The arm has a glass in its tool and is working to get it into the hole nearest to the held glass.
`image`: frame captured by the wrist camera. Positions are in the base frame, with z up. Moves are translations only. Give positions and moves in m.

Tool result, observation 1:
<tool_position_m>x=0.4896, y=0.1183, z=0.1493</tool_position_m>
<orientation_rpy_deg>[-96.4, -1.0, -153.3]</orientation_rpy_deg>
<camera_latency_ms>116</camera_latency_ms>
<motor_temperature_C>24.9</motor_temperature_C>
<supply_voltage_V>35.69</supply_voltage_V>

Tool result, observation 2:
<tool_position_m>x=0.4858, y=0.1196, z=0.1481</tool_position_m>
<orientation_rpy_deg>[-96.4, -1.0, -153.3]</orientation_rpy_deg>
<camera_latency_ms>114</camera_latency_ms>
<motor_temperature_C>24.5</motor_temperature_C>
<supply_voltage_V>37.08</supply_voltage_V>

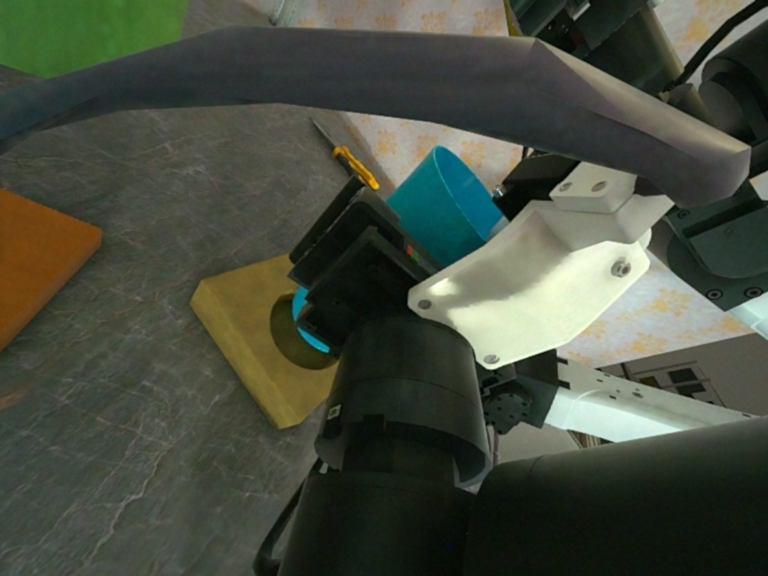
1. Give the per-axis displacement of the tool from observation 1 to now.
x=-0.0038, y=0.0013, z=-0.0012
